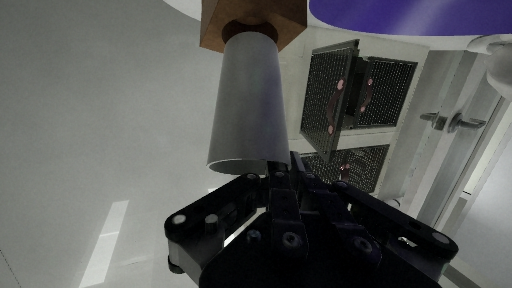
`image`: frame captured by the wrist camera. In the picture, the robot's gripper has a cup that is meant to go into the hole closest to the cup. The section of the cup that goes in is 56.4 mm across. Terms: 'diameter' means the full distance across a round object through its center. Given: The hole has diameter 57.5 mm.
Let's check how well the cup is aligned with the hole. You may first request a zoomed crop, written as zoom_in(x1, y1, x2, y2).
zoom_in(140, 0, 380, 240)
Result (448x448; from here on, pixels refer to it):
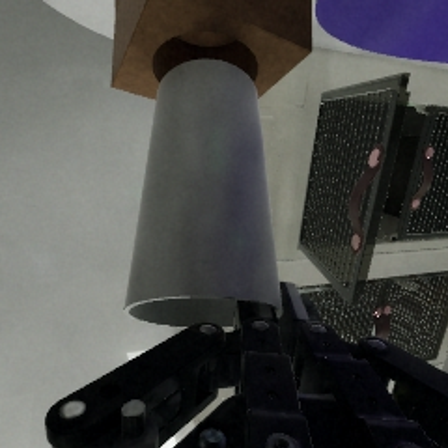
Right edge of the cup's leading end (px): (257, 103)
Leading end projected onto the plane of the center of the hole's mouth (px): (208, 62)
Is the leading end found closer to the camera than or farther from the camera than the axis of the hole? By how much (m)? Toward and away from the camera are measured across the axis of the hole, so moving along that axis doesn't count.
0.0072 m closer
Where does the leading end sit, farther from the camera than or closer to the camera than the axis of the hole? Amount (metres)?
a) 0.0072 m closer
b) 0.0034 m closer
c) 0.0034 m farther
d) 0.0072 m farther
a
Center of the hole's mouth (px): (205, 71)
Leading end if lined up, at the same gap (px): (204, 109)
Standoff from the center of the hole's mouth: 0.0218 m
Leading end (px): (207, 101)
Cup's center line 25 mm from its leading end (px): (206, 142)
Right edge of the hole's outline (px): (258, 73)
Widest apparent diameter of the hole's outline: 106 px
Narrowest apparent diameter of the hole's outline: 69 px
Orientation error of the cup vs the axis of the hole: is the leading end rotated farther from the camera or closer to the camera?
Farther
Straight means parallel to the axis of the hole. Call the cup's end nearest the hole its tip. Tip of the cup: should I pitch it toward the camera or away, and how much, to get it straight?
Toward, 12°
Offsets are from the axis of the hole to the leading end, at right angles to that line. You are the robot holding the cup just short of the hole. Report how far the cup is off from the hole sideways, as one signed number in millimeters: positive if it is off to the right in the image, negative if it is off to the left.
+1.6 mm
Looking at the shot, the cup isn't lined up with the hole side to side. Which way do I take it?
Left
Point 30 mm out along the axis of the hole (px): (203, 123)
